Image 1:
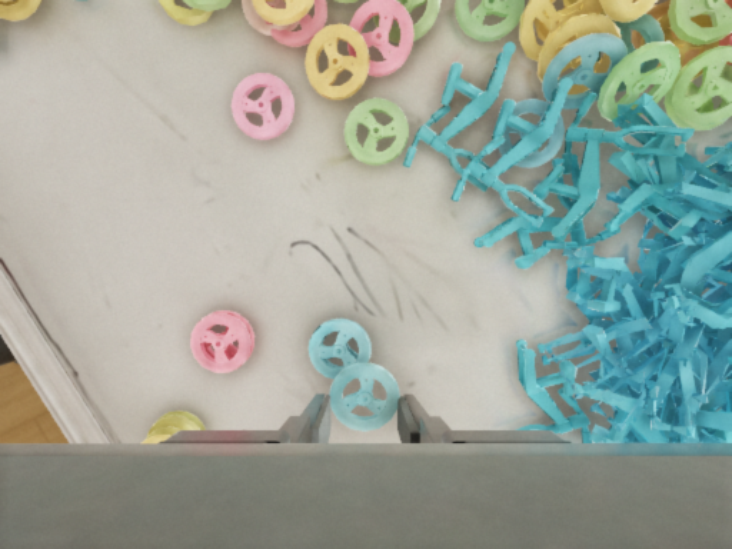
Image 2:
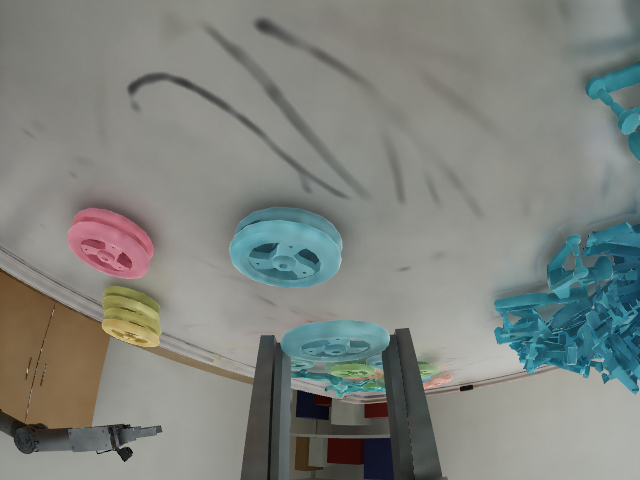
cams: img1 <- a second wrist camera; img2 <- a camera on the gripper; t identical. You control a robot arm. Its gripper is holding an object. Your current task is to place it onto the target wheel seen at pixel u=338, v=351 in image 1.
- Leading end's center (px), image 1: (364, 394)
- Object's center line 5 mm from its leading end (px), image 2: (335, 352)
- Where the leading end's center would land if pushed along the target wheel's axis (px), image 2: (335, 290)
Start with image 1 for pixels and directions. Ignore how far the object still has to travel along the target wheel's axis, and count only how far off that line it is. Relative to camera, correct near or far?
Near
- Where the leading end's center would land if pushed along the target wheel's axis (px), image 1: (366, 381)
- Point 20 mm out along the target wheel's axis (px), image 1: (331, 366)
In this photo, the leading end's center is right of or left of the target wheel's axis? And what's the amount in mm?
Right, 16.9 mm
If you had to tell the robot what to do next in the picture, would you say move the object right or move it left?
I'd say move it left.
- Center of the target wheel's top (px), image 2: (283, 266)
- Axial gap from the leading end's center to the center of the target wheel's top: 14.4 mm
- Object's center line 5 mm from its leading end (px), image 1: (364, 399)
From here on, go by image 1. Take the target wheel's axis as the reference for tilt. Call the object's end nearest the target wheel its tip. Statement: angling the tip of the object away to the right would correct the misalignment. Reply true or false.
true
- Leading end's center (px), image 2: (334, 335)
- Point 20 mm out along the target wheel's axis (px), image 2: (276, 337)
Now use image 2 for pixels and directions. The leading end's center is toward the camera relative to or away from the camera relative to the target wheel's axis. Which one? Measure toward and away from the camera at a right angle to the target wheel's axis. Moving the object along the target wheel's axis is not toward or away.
Away
